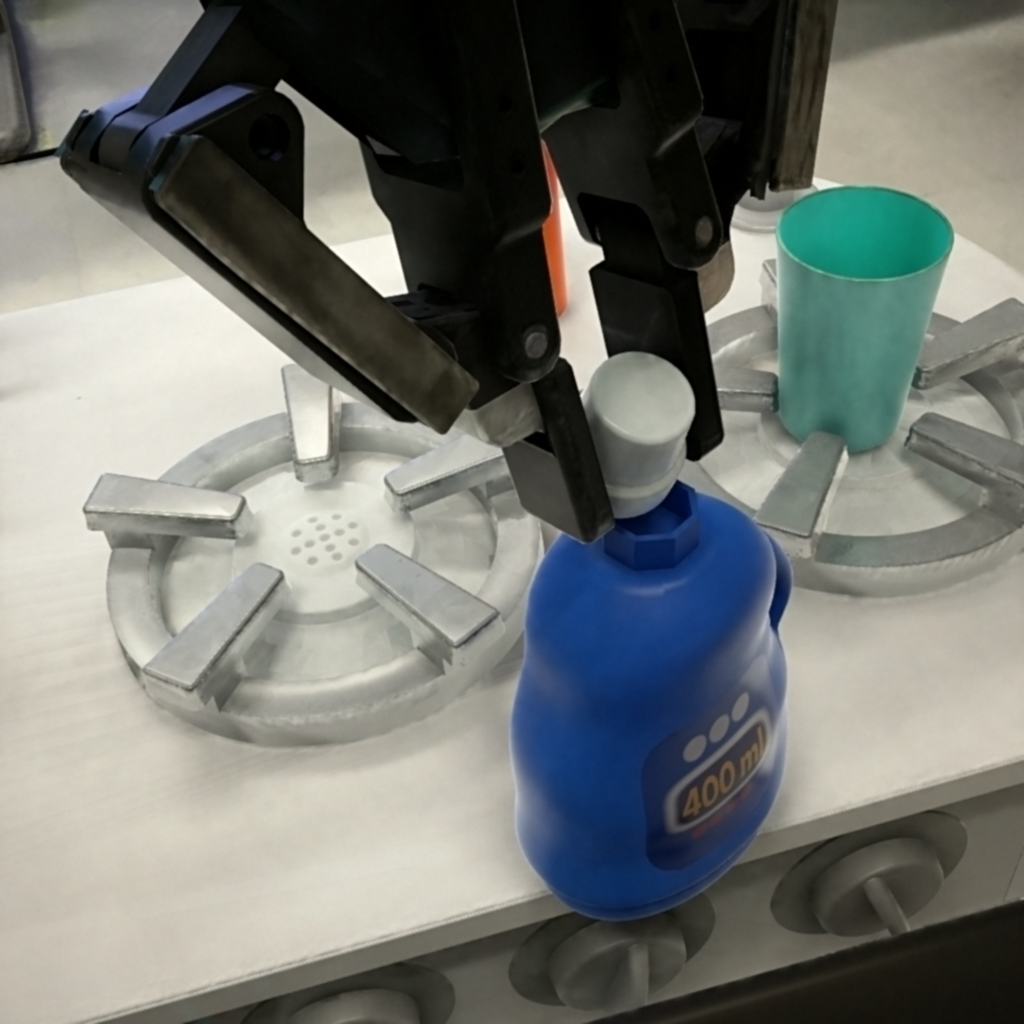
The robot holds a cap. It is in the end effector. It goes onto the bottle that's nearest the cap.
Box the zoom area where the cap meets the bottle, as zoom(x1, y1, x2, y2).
zoom(470, 320, 820, 670)
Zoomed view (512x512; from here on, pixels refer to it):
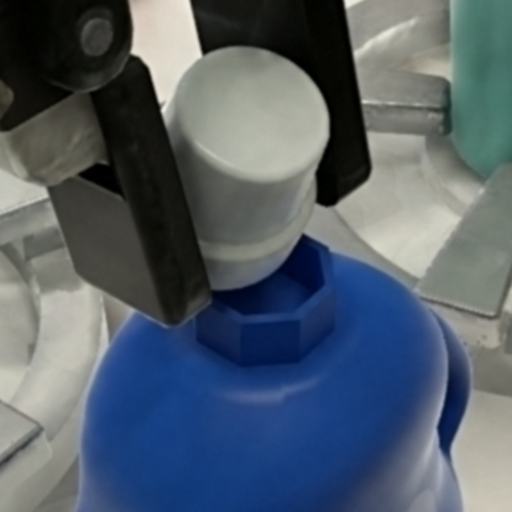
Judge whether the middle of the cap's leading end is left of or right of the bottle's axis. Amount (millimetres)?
Left, 7.3 mm
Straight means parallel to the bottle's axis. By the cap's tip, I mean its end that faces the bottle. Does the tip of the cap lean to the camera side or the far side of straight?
It leans to the far side, by 17°.
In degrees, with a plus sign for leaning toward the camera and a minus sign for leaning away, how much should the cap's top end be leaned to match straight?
-17°
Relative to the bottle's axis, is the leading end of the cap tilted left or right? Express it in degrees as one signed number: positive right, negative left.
-16
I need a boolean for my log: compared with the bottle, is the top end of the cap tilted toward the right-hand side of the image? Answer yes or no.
yes
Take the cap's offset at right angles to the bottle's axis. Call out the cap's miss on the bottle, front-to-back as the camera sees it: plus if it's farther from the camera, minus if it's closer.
+4.4 mm
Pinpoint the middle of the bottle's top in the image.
(262, 271)
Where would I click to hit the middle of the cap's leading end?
(205, 206)
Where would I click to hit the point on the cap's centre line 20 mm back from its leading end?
(247, 125)
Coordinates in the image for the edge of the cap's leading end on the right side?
(298, 217)
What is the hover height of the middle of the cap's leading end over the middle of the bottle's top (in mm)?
7.8 mm
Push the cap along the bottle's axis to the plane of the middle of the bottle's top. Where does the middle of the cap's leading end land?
(206, 249)
